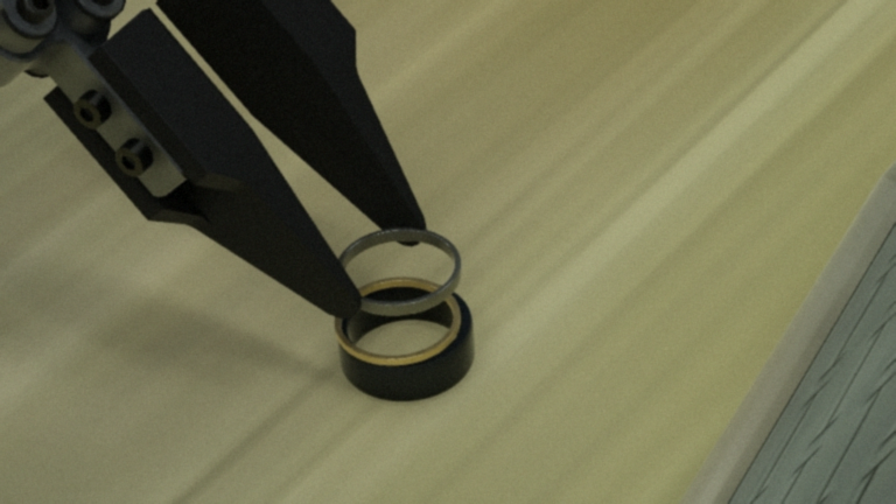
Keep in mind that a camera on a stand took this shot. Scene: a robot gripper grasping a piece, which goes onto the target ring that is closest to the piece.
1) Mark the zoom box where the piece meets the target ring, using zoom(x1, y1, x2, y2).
zoom(310, 140, 570, 400)
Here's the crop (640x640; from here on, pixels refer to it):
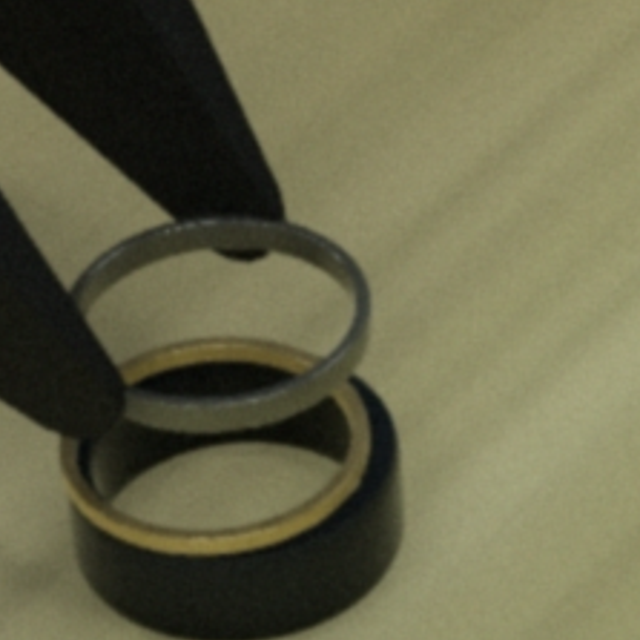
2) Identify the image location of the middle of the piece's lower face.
(218, 335)
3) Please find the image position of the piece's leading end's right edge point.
(372, 319)
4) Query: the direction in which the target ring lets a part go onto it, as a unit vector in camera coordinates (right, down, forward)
[0.06, 0.78, 0.62]
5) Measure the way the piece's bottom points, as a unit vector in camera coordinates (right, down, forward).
[0.07, 0.79, 0.61]
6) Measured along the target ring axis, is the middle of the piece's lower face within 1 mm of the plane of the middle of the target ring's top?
No
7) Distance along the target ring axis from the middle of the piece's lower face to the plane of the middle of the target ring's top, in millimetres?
8.8 mm
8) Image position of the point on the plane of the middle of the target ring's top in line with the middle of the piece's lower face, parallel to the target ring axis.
(228, 435)
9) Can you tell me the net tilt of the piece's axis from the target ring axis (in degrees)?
1 degree
